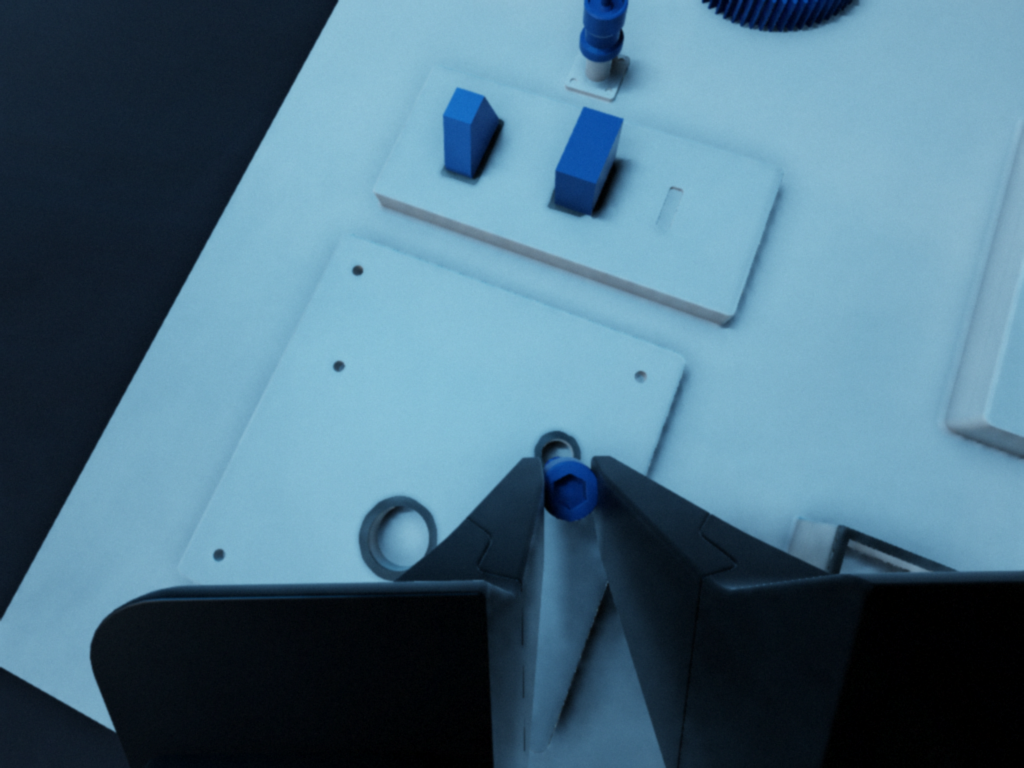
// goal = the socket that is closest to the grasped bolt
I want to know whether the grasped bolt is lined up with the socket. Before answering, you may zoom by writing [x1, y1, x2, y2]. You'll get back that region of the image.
[500, 390, 620, 510]
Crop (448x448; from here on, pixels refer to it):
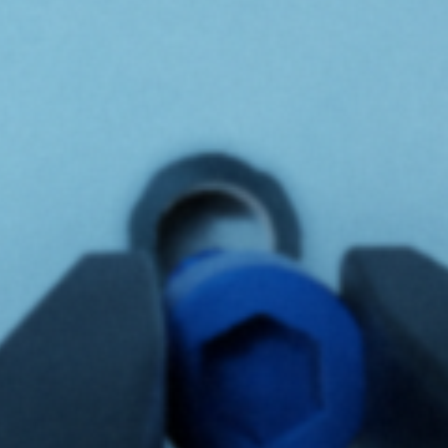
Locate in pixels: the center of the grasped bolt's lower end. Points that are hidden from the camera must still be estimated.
[217, 304]
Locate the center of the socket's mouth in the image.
[214, 240]
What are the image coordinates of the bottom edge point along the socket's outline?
[215, 302]
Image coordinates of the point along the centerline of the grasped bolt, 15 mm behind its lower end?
[238, 339]
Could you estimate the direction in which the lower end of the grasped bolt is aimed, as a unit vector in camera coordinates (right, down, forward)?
[0.01, 0.04, 1.00]
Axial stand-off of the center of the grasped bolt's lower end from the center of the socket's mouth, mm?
Can't tell exactly from nearly end-on: about 1 to 15 mm. A look from the side would help.
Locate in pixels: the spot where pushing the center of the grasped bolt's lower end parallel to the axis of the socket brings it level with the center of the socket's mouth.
[216, 305]
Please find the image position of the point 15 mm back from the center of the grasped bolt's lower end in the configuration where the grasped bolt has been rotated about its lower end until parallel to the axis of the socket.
[223, 302]
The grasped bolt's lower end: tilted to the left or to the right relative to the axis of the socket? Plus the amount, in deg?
left, 3°
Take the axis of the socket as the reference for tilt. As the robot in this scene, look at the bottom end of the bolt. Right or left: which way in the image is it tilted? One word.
left
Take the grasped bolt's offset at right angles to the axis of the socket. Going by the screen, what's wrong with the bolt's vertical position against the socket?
It's low
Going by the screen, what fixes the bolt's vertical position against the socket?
Bring it higher
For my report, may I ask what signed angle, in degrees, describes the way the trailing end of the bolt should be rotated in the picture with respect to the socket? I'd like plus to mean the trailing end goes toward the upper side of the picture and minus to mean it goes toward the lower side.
+9°
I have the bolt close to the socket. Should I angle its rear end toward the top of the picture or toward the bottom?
Top
